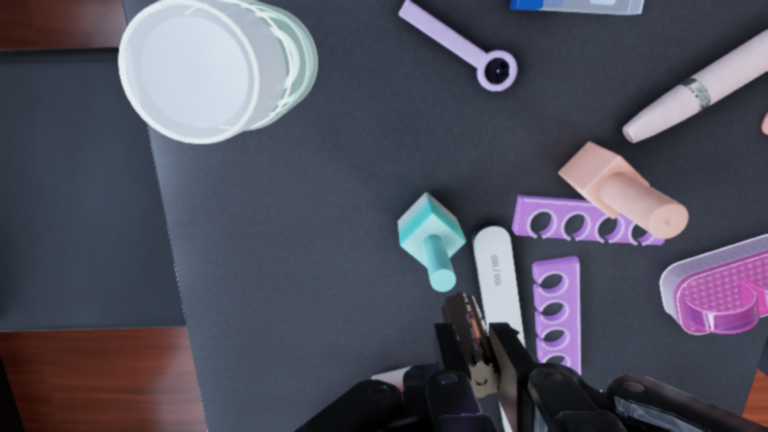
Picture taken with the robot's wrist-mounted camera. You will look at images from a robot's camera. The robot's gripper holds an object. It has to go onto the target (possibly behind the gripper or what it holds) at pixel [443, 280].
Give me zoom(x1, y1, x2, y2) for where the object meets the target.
zoom(390, 250, 530, 390)
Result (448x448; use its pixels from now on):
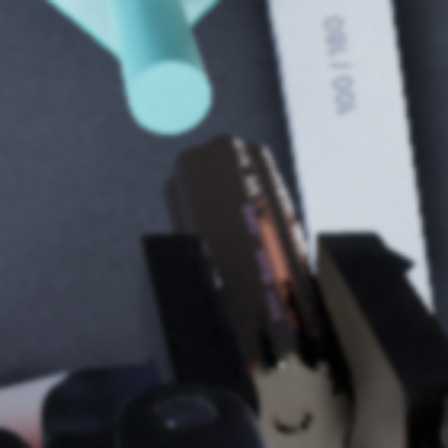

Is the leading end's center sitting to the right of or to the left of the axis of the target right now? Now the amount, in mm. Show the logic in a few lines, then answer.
Leading end at (223, 187), target at (170, 98)
Gap along the axis ≈ 25.0 mm
Pushed straight on, it lands at (195, 94)
Its miss has a component of 24.9 px right
Scale that way ≈ 6.94 px/mm
Offset = 24.9 / 6.94 = 3.6 mm
=> 3.6 mm right

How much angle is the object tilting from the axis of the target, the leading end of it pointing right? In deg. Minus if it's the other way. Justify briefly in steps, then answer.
Leading end at (223, 187)
30 mm back along its center line: (265, 329)
If it were straight, that would be at (267, 335)
The difference has a component of 0.1 px left
At about 9.15 px/mm, that's 0.1 / 9.15 = 0.0 mm
Its rear end leans asin(0.0 / 30) = 0° that way
=> 0

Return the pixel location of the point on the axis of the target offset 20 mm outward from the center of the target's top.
(189, 171)

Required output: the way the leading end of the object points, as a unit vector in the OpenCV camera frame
[0.00, -0.33, 0.94]
